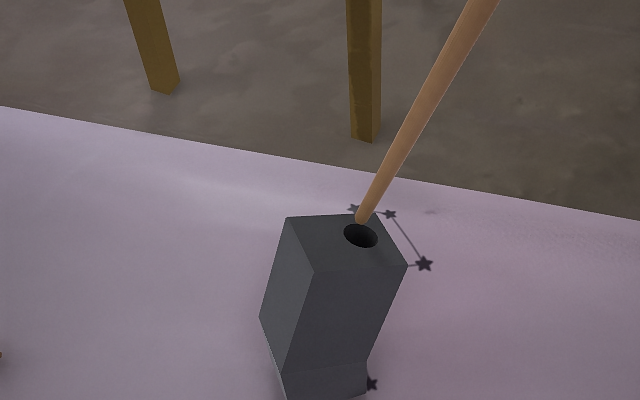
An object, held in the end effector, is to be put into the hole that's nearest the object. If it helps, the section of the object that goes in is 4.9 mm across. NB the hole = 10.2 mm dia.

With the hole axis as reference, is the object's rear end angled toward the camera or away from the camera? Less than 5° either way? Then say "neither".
toward

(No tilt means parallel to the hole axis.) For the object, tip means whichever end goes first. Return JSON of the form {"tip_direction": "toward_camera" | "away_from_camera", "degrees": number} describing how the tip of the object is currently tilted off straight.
{"tip_direction": "away_from_camera", "degrees": 7}

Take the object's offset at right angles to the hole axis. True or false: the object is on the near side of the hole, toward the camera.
False

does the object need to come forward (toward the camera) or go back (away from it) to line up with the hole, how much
forward, 4.0 mm

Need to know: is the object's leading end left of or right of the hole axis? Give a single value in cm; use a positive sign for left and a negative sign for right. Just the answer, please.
0.18

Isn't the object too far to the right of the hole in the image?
No

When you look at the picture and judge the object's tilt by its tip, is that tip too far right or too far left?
The tip is too far left.
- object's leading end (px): (359, 220)
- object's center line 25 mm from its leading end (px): (393, 160)
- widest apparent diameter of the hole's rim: 36 px
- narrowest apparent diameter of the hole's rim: 22 px
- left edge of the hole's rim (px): (343, 229)
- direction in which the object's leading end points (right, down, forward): [-0.32, 0.66, 0.68]
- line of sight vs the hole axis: 53°
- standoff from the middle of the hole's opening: 0.18 cm
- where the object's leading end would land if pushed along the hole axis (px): (357, 225)
